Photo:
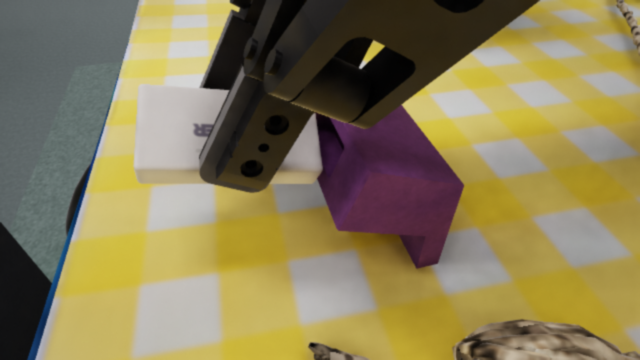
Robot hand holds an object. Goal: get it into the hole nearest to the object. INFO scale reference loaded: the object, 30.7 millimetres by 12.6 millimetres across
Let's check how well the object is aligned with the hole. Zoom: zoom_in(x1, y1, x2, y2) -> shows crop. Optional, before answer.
zoom_in(70, 0, 390, 320)
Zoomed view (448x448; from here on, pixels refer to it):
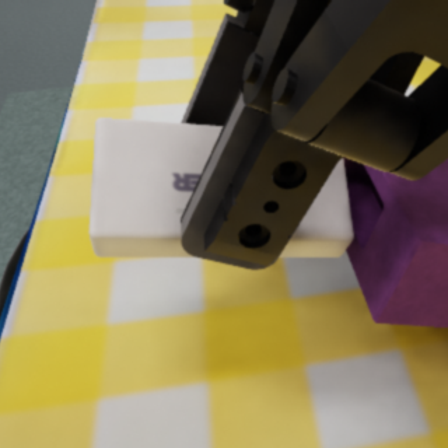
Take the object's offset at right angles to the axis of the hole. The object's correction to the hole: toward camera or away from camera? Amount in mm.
Toward camera, 1.5 mm.
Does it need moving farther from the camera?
No.
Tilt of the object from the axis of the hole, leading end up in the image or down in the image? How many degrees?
7 degrees up
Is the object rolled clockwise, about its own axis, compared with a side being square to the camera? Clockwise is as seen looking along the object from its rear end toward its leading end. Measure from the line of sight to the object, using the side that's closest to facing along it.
No
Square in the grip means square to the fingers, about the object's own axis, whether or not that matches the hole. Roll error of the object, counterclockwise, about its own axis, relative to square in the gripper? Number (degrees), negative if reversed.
-25
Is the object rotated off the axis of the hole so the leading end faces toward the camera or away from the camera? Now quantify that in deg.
6 degrees toward
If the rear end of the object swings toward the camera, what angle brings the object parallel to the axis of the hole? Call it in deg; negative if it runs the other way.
6
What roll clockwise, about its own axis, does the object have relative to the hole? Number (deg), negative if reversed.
27
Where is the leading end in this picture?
(341, 195)
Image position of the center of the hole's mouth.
(355, 191)
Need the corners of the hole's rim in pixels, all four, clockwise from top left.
(349, 136), (385, 206), (362, 251), (331, 178)
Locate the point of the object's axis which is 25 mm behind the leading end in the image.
(245, 192)
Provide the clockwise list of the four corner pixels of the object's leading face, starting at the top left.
(341, 132), (356, 239), (341, 259), (329, 158)
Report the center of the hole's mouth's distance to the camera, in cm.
14.6 cm
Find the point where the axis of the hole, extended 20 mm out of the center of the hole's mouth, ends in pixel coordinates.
(283, 178)
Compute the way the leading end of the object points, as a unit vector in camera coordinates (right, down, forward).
[0.95, 0.00, 0.32]
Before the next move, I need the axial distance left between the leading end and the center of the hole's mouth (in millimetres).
3.0
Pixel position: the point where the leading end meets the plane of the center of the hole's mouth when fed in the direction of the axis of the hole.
(352, 197)
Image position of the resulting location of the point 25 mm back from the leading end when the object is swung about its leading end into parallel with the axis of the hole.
(248, 180)
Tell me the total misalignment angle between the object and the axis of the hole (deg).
9
